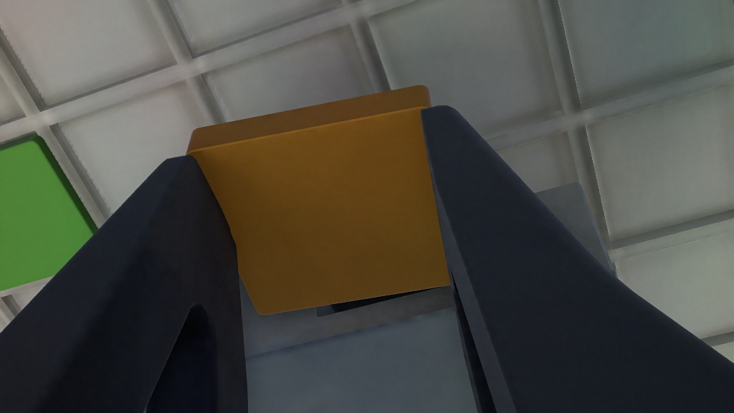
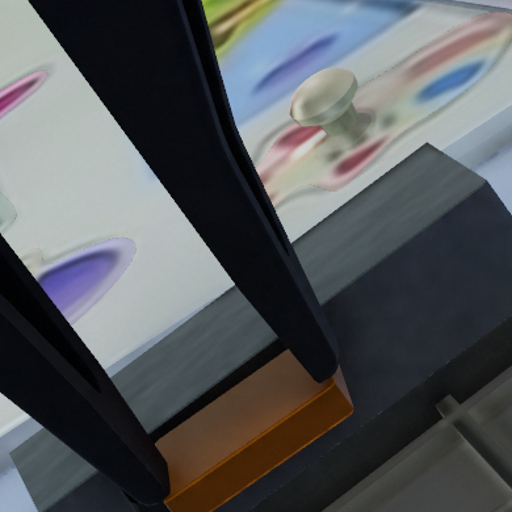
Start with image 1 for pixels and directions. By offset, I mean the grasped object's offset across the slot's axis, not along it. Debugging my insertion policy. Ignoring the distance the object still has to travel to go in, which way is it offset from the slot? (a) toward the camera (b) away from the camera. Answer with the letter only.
a
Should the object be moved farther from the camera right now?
Yes
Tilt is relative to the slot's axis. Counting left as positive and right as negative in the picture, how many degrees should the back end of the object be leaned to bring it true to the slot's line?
7°
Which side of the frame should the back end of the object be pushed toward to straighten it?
Left
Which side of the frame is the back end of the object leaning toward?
Right
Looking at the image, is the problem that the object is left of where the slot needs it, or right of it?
It's left of it.
